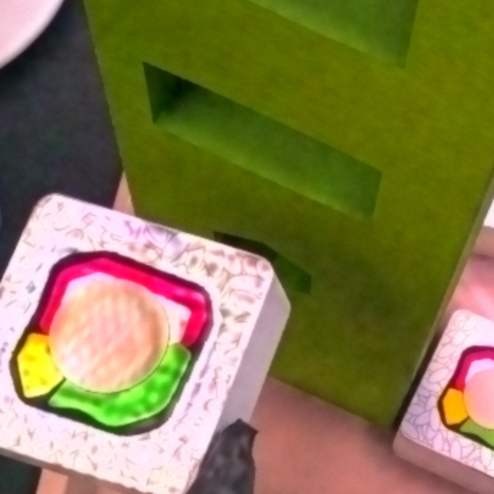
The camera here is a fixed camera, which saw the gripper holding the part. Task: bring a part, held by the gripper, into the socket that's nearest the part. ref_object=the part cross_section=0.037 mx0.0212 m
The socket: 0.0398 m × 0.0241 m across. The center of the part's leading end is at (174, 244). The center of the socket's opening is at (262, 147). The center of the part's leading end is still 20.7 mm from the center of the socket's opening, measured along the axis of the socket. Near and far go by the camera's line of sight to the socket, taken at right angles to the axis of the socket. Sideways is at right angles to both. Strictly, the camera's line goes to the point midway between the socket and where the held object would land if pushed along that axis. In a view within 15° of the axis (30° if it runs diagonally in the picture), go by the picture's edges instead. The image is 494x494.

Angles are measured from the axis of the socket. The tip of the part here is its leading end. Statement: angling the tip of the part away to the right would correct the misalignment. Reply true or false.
true
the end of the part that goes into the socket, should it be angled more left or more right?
right
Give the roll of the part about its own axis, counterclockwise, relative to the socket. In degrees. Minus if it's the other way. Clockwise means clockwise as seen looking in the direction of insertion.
7
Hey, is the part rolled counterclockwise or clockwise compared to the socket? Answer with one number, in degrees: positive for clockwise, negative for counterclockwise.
-7
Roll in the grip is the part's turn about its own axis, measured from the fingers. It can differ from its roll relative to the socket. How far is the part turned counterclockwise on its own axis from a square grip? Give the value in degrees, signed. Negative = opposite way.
1
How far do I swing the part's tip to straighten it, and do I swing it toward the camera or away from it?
4°, away from the camera
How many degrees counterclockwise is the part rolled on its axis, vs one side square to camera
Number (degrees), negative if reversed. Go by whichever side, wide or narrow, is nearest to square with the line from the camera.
18
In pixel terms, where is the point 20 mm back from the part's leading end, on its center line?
(125, 365)
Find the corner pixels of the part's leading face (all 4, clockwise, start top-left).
(44, 187), (276, 259), (293, 296), (82, 230)
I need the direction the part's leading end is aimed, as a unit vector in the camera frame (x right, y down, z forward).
[0.29, -0.91, 0.28]
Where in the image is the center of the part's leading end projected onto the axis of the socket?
(202, 256)
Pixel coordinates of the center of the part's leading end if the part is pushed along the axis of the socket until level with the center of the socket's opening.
(236, 135)
